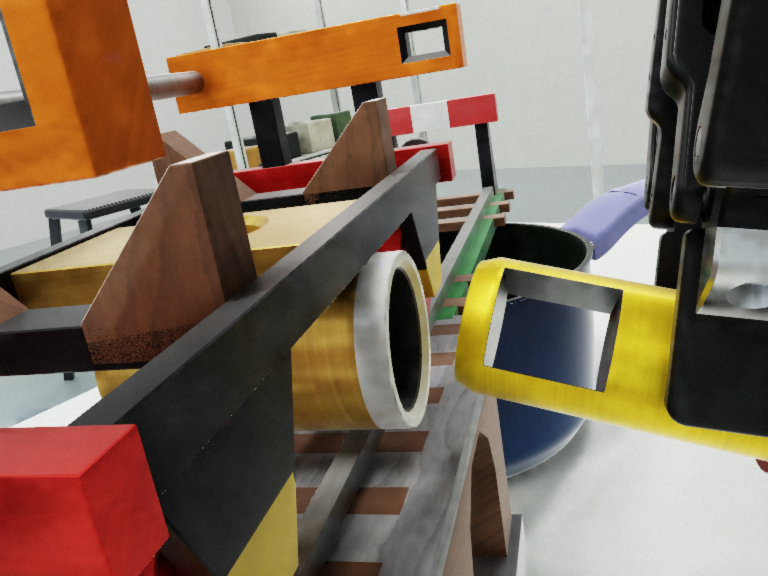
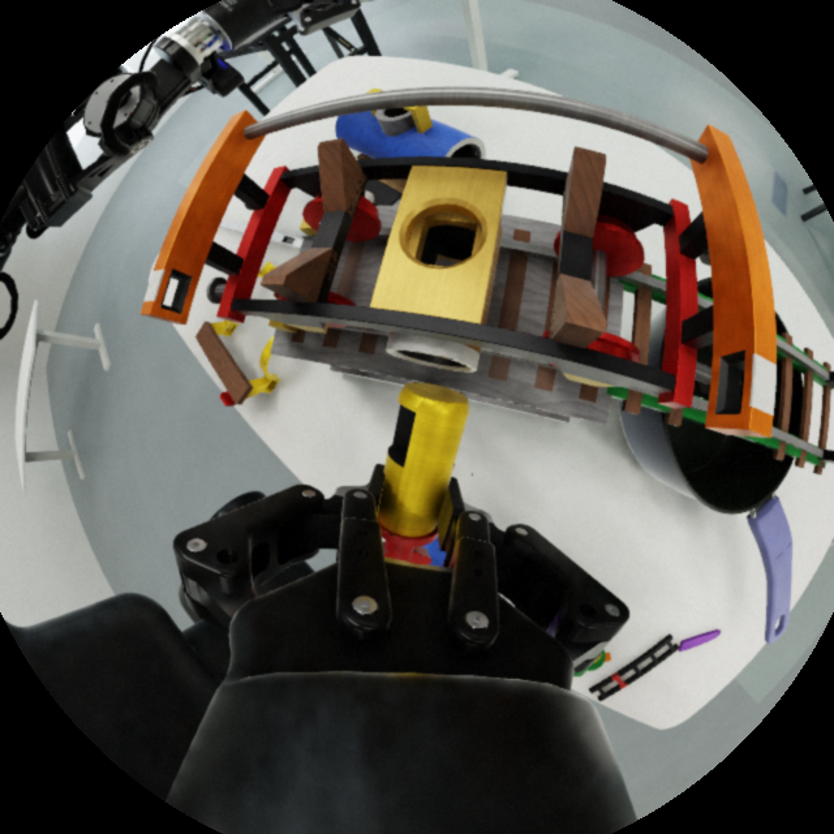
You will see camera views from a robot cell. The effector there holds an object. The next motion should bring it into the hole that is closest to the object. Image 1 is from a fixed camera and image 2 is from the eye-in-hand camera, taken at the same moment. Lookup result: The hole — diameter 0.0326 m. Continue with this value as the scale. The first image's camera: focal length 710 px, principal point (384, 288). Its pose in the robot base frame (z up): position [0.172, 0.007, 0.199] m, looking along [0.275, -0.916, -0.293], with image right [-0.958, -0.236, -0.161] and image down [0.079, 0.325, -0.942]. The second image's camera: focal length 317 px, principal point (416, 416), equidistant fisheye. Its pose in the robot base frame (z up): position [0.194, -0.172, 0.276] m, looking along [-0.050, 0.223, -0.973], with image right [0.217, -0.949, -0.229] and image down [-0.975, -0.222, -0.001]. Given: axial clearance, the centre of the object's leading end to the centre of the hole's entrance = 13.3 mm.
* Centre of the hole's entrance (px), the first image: (409, 337)
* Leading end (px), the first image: (468, 320)
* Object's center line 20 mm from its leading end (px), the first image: (555, 338)
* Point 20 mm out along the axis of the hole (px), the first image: (496, 333)
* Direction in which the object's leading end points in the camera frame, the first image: [-0.95, -0.19, 0.24]
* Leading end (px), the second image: (436, 392)
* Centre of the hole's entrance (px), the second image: (430, 360)
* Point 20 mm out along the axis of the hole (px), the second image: (421, 404)
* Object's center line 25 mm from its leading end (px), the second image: (424, 443)
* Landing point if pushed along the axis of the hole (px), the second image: (443, 362)
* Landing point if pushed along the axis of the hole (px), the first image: (413, 323)

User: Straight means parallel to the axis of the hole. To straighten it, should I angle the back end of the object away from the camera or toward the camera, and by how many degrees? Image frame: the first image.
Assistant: Toward the camera, 2 degrees

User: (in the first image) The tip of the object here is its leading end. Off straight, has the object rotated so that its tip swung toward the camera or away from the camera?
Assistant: Toward the camera

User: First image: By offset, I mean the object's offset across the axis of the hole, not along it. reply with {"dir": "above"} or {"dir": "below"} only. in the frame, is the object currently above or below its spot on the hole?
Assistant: {"dir": "above"}

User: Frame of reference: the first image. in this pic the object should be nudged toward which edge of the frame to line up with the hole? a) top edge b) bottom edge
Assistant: b

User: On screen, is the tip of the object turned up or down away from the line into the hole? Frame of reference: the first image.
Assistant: up

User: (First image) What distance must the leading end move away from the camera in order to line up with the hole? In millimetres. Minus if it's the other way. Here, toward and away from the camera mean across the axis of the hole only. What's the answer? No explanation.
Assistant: -5.0

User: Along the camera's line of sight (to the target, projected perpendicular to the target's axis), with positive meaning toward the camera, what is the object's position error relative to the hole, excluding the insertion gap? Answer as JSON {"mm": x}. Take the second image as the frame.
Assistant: {"mm": 2.3}

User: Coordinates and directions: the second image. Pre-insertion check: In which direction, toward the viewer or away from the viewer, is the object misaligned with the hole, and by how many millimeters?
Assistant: Toward the viewer, 2.3 mm
